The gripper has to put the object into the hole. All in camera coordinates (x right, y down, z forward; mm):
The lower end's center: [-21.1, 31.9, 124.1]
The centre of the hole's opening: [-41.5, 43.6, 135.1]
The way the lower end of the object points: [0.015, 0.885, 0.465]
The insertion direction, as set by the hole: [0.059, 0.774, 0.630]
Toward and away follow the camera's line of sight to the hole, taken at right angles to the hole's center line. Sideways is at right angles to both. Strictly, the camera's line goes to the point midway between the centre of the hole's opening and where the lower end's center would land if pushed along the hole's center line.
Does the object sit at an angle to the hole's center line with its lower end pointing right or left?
Left
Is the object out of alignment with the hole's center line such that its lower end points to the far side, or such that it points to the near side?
Near side
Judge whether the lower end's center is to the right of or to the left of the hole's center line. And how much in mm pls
19 mm right
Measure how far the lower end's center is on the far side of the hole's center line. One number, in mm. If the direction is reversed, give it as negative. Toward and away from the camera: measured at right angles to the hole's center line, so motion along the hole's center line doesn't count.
-10
